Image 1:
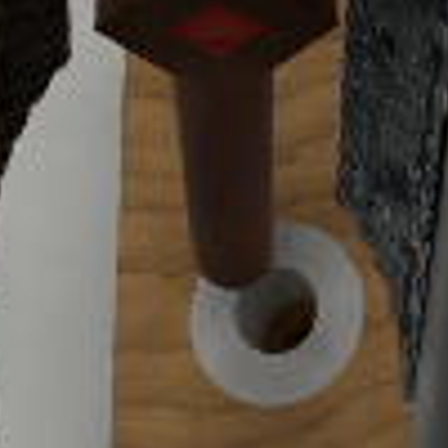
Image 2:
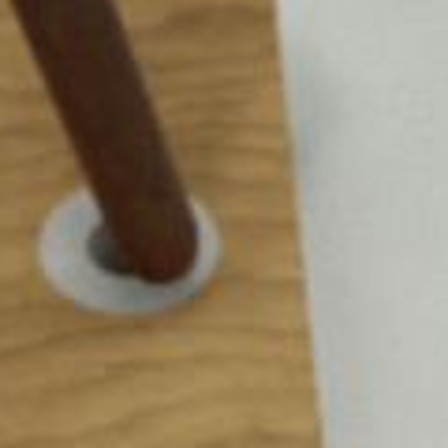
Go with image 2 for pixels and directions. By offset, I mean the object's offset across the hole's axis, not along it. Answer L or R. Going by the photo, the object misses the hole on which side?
R

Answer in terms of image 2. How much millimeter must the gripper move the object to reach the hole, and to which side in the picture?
4.8 mm to the left

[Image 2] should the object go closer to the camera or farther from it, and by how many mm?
farther from the camera, 6.1 mm

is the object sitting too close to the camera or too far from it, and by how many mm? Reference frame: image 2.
too close to the camera, 6.1 mm

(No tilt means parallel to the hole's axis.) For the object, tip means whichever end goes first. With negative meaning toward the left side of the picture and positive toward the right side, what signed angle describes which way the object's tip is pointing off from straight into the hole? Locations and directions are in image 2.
+15°

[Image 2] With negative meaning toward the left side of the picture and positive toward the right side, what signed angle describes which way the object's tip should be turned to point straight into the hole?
-15°
